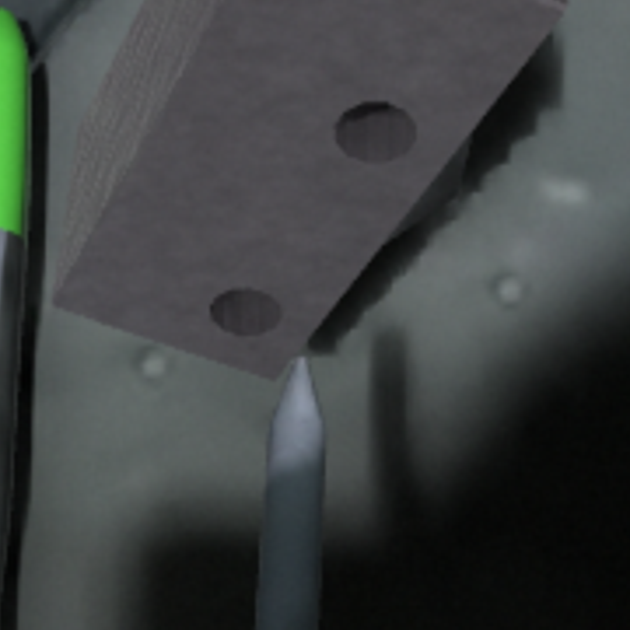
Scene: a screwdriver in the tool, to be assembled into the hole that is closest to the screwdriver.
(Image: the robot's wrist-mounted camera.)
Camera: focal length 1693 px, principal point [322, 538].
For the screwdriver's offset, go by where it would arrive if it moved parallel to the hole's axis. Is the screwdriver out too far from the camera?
Yes
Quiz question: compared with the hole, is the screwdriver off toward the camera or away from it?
Away from it
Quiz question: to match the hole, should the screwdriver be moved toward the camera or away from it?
Toward it
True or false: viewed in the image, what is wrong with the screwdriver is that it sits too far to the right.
False
